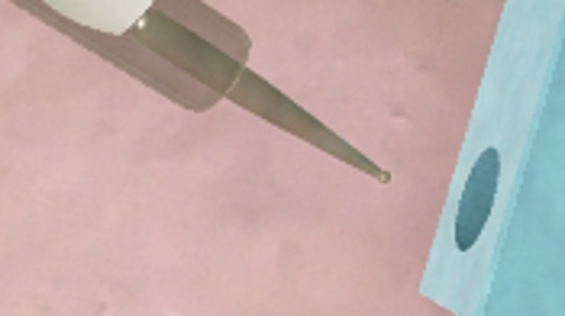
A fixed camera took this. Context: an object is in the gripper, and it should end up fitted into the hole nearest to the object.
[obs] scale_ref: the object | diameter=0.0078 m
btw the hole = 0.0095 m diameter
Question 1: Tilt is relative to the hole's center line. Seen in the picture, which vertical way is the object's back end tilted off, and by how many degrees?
Up, 15°

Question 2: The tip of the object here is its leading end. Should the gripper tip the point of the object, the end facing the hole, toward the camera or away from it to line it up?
Toward the camera

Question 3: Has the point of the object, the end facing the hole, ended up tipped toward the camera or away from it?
Away from it

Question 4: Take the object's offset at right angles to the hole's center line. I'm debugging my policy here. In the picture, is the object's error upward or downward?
Downward
